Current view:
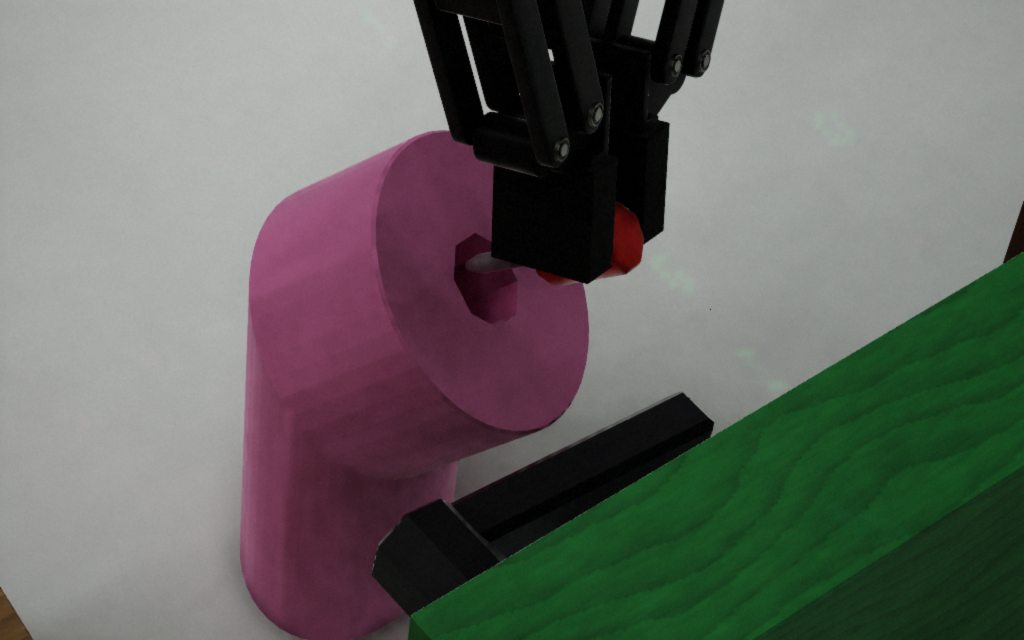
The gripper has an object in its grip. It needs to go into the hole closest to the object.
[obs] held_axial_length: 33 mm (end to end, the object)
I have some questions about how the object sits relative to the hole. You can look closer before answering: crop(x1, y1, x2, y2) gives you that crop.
crop(310, 120, 690, 500)
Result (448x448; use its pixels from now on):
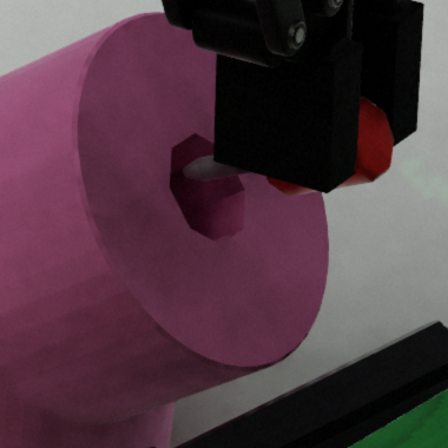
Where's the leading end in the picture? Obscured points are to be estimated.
(184, 172)
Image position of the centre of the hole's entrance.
(207, 188)
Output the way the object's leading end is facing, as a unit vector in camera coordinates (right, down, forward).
[-0.79, 0.13, 0.60]
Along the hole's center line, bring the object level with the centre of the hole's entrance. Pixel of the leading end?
(167, 179)
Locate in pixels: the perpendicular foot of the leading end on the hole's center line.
(224, 181)
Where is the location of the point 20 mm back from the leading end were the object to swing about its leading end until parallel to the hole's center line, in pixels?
(289, 128)
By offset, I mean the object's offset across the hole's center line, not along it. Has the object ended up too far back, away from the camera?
No
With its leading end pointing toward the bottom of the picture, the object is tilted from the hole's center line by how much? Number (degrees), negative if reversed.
-10
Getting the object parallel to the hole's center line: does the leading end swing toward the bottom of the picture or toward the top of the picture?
down
